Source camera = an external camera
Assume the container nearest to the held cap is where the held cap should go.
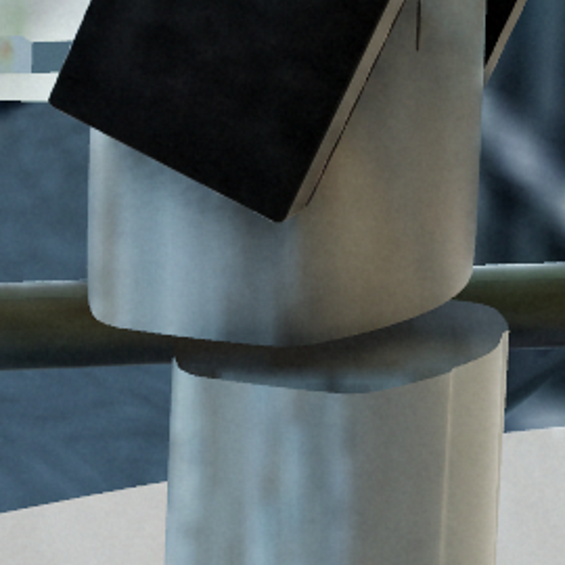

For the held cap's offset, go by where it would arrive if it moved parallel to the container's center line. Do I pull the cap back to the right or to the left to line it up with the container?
right

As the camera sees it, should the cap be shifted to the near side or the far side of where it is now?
the near side
